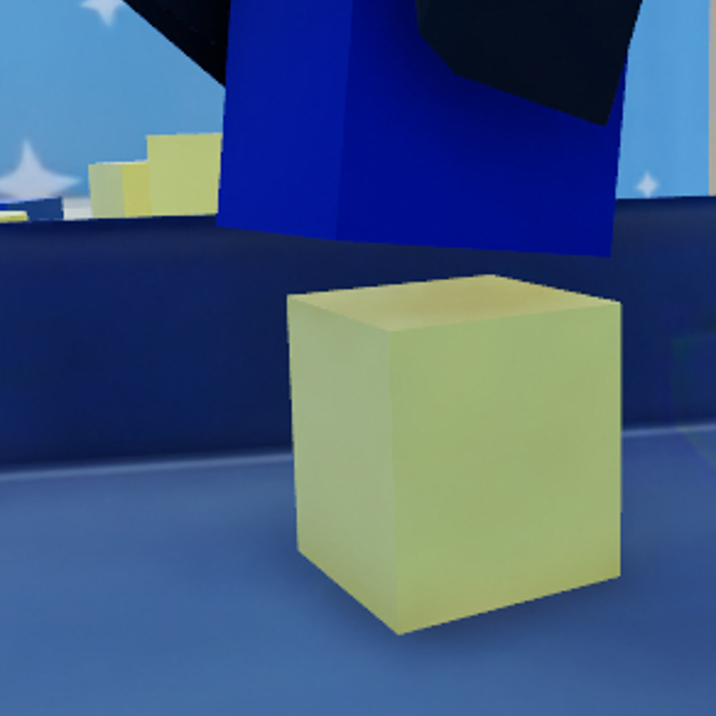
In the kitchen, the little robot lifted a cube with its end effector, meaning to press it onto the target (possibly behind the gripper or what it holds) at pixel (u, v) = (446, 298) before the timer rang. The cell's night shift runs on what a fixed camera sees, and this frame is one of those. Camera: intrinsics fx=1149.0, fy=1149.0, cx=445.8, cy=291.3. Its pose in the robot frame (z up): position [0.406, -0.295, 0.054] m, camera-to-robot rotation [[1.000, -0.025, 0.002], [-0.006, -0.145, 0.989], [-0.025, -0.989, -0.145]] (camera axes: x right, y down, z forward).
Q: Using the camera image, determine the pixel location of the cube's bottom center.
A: [412, 241]
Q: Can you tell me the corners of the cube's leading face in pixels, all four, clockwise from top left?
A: [216, 225], [467, 242], [610, 257], [335, 240]
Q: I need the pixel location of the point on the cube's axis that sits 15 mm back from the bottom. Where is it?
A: [422, 107]
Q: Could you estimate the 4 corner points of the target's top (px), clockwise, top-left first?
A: [283, 295], [490, 275], [623, 301], [387, 329]
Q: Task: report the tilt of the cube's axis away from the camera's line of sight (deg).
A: 89
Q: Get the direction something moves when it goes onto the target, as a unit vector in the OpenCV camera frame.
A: [0.02, 0.99, 0.15]
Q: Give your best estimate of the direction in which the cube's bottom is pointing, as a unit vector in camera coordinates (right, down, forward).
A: [-0.08, 0.99, 0.06]
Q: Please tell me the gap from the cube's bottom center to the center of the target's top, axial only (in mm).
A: 6.6
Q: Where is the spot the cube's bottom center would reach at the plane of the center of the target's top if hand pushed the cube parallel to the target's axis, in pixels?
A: [413, 299]
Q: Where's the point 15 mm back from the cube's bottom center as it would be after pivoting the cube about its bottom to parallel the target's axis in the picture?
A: [408, 106]
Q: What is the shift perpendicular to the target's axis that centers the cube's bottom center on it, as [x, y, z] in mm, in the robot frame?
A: [3.7, 0.0, 0.0]
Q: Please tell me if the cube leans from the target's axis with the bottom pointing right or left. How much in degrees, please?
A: 6 degrees left
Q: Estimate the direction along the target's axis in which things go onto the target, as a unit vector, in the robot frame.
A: [0.00, 0.00, -1.00]
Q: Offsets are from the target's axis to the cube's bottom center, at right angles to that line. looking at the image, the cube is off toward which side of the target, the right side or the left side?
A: the left side
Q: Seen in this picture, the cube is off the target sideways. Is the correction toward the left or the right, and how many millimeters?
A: Toward the right, 3.7 mm
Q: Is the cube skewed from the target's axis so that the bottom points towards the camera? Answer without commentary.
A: yes
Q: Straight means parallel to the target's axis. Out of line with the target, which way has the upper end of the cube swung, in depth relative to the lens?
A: Away from the lens
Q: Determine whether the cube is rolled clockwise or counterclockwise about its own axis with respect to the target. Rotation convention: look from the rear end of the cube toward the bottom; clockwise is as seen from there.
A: counterclockwise
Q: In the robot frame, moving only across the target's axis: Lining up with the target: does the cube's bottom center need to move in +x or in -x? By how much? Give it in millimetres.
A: 3.7 mm +x
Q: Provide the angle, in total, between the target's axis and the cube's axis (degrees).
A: 8
